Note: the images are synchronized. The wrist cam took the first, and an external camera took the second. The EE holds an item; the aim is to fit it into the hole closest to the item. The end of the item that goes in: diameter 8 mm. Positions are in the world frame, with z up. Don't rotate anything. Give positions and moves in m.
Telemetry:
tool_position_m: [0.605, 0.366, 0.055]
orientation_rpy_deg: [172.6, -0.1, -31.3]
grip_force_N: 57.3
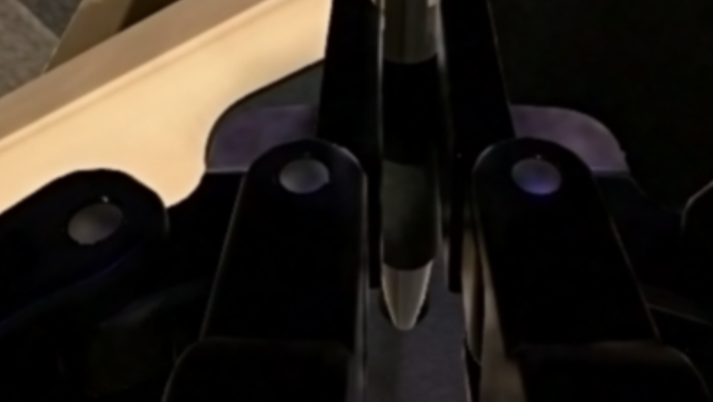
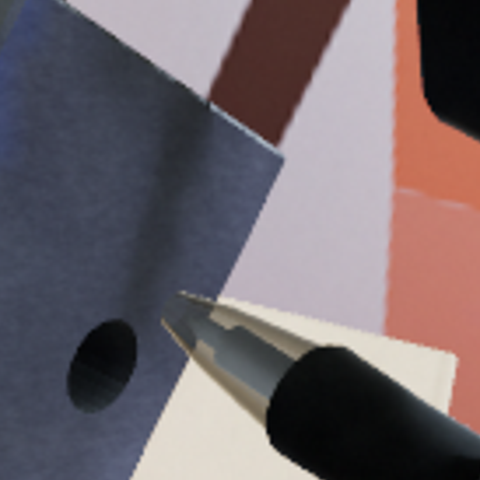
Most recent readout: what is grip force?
57.3 N
